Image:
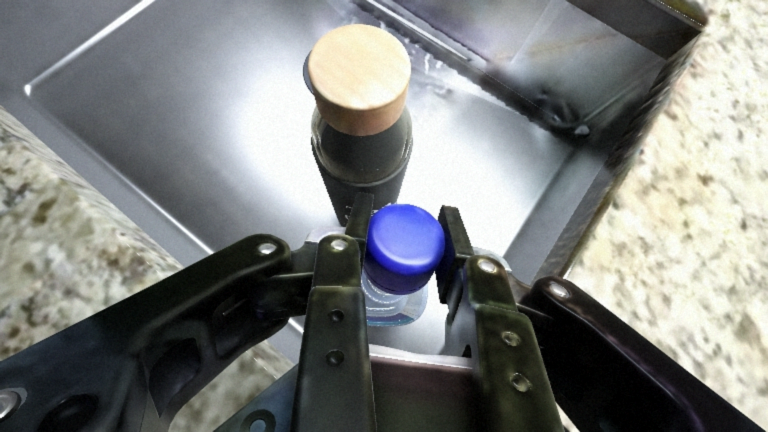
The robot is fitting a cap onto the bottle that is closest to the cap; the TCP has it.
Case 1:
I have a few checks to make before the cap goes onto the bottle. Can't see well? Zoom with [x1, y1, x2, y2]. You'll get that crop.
[320, 180, 460, 320]
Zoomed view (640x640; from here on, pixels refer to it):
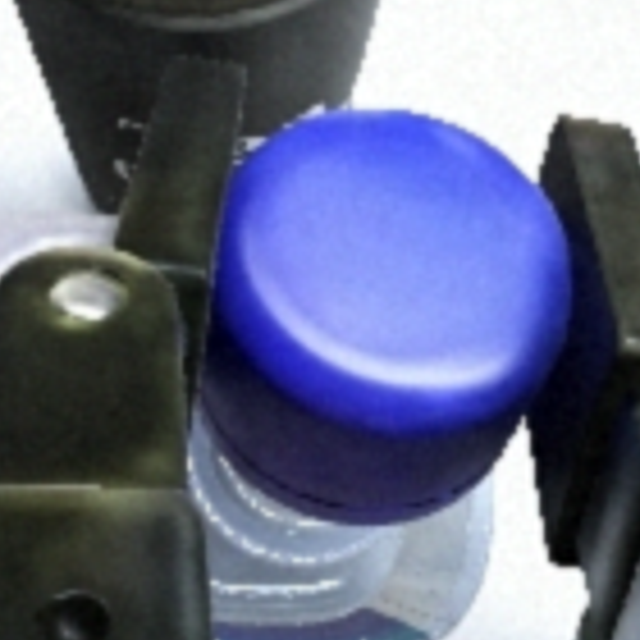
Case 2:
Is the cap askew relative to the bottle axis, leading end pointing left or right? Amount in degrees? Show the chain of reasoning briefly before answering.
Leading end at (355, 363)
20 mm back along its center line: (392, 256)
If it were straight, that would be at (379, 331)
The difference has a component of 15.9 px right
At about 12.49 px/mm, that's 15.9 / 12.49 = 1.3 mm
Its back end leans asin(1.3 / 20) = 4° that way, so its leading end points left
So: Left, 4 degrees
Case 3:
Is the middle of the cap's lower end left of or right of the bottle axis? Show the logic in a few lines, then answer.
Leading end at (355, 363), bottle at (313, 424)
Gap along the axis ≈ 38.4 mm
Pushed straight on, it lands at (325, 404)
Its miss has a component of 12.2 px right
Scale that way ≈ 8.36 px/mm
Offset = 12.2 / 8.36 = 1.5 mm
So: Right
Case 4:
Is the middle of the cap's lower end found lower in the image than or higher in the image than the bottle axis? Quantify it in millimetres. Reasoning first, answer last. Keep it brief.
Leading end at (355, 363), bottle at (313, 424)
Gap along the axis ≈ 38.4 mm
Pushed straight on, it lands at (325, 404)
Its miss has a component of 20.2 px up in the image
Scale that way ≈ 8.48 px/mm
Offset = 20.2 / 8.48 = 2.4 mm
So: Higher, 2.4 mm
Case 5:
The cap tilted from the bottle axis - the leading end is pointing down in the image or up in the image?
Down
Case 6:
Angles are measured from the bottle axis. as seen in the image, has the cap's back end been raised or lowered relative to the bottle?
it's been raised.
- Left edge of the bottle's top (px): (206, 424)
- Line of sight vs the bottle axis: 6 degrees
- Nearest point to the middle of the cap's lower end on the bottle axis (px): (340, 389)
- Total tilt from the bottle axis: 18 degrees
